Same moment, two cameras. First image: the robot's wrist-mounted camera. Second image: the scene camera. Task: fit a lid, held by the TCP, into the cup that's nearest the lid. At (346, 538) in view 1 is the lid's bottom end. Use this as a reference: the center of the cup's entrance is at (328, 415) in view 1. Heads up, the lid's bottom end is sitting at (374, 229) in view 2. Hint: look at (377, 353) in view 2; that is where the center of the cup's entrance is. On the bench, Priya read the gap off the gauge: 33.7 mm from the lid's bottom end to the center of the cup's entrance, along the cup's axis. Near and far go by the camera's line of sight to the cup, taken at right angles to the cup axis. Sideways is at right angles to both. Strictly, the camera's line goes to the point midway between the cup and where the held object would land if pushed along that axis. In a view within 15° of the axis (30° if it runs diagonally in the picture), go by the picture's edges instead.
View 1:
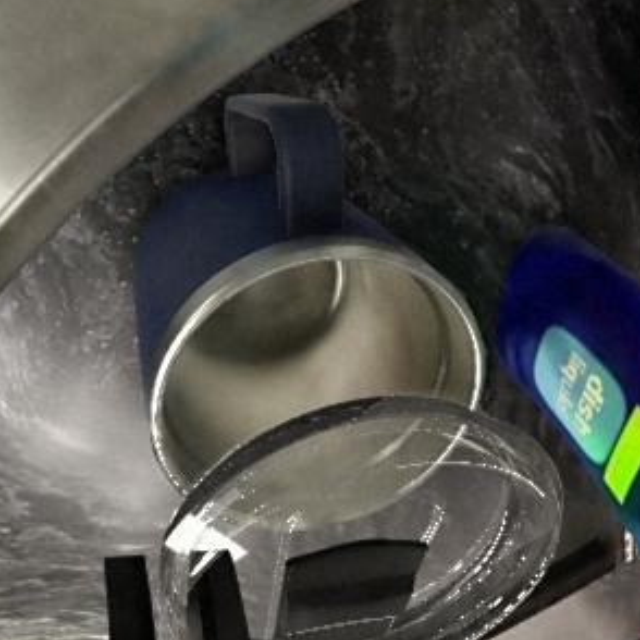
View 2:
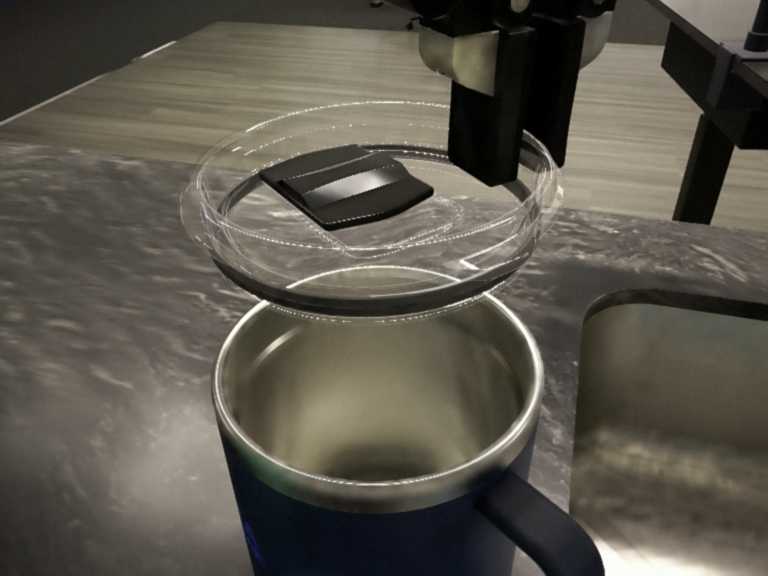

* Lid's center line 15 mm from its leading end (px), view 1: (367, 595)
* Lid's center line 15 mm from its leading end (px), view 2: (371, 174)
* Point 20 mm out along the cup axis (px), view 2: (375, 294)
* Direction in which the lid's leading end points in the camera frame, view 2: [0.04, 0.82, 0.57]
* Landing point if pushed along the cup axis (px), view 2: (377, 331)
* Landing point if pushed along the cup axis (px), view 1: (306, 440)

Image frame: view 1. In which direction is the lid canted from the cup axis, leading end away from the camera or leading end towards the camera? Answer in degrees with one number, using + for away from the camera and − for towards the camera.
-1.3

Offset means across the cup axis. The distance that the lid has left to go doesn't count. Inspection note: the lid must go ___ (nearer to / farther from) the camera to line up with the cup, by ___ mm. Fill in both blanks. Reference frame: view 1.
Nearer to, 5 mm

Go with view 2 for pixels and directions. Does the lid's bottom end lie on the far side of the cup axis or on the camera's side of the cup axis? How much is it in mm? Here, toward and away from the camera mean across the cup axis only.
Far side, 9 mm

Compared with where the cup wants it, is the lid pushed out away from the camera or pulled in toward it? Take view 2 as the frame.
Pushed out
